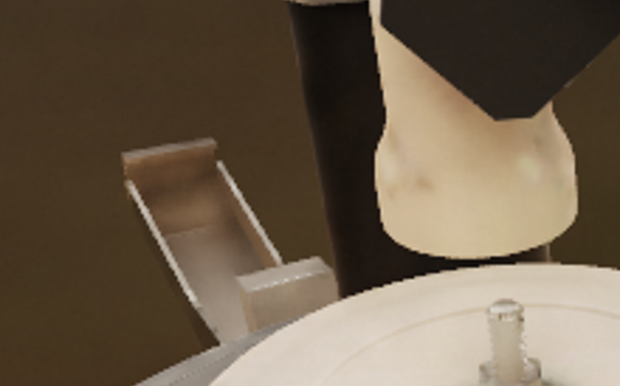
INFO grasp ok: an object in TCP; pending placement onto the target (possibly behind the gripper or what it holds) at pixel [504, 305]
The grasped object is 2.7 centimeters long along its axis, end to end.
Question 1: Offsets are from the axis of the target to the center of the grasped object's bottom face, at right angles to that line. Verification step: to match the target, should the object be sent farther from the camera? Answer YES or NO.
YES
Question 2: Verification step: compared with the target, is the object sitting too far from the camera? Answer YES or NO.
NO
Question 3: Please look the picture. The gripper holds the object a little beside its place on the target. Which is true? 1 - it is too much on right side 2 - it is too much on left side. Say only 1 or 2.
2
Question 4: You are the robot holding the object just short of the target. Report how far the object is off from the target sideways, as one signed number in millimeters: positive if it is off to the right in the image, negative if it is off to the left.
-1.7 mm
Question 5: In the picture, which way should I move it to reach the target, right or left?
right
